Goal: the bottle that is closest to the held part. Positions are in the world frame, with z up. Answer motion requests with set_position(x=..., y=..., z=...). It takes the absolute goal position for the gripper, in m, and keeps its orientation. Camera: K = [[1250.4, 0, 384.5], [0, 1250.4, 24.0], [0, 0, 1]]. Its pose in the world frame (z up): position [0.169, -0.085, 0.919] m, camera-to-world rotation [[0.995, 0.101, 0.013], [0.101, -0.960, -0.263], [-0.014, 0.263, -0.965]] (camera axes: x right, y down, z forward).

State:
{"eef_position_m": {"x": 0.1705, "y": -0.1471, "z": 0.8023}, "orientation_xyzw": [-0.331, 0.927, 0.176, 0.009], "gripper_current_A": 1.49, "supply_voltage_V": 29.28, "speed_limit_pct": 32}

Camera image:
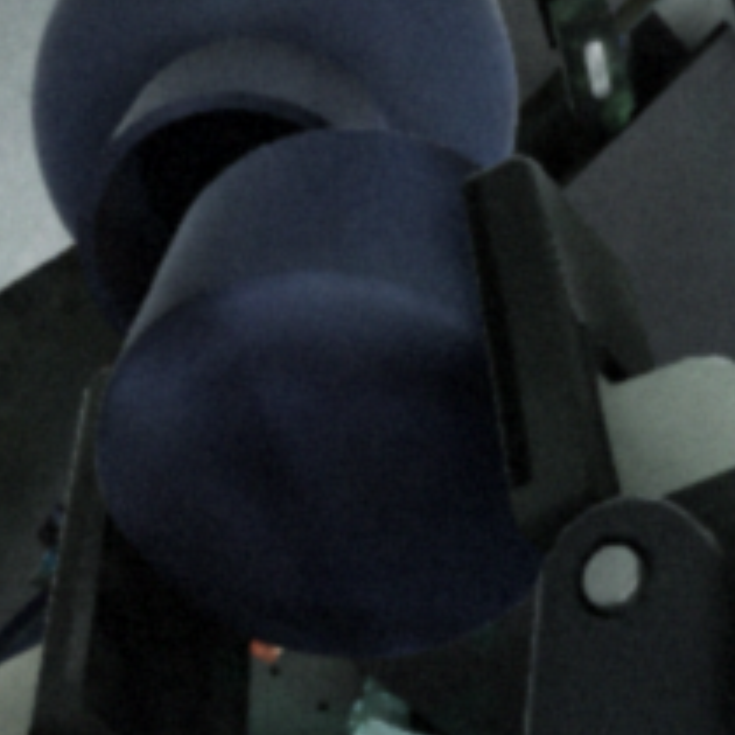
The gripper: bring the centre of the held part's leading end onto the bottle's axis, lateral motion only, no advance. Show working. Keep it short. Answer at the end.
Now at {"x": 0.1705, "y": -0.1471, "z": 0.8023}
Move by {"x": -0.0151, "y": 0.0005, "z": 0.0000}
x: 0.1705 - 0.0151 = 0.1554
y: -0.1471 + 0.0005 = -0.1466
z: 0.8023 + 0.0000 = 0.8023
So: set_position(x=0.1554, y=-0.1466, z=0.8023)
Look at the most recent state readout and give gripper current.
1.49 A
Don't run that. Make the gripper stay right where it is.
set_position(x=0.1705, y=-0.1471, z=0.8023)
